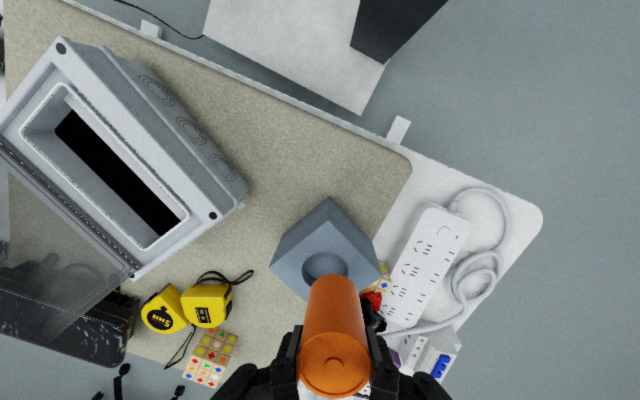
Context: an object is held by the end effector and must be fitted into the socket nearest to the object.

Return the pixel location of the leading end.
(333, 296)
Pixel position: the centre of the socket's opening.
(324, 272)
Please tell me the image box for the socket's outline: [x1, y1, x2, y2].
[301, 252, 348, 291]
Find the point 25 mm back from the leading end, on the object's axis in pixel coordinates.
(333, 312)
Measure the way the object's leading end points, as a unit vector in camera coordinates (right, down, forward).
[0.06, -0.16, 0.99]
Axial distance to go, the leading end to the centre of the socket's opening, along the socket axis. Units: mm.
37.9 mm
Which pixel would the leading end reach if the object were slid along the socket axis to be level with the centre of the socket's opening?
(333, 272)
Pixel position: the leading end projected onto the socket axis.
(323, 296)
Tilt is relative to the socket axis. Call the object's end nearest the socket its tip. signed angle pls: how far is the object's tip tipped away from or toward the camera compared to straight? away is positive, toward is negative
+10.4°
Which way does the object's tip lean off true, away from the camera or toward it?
Away
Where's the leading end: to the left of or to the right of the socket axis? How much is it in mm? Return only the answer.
9.8 mm right
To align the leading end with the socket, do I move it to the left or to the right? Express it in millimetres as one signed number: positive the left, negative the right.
9.8
